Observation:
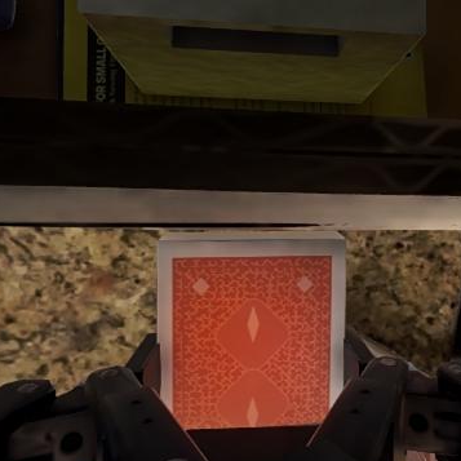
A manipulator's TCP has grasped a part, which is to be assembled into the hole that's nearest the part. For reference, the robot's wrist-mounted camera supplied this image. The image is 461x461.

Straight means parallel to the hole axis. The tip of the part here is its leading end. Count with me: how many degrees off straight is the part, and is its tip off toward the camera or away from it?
8 degrees, toward the camera.
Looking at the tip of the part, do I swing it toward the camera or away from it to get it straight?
Away
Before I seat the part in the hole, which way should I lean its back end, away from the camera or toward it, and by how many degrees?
Toward the camera, by 8 degrees.
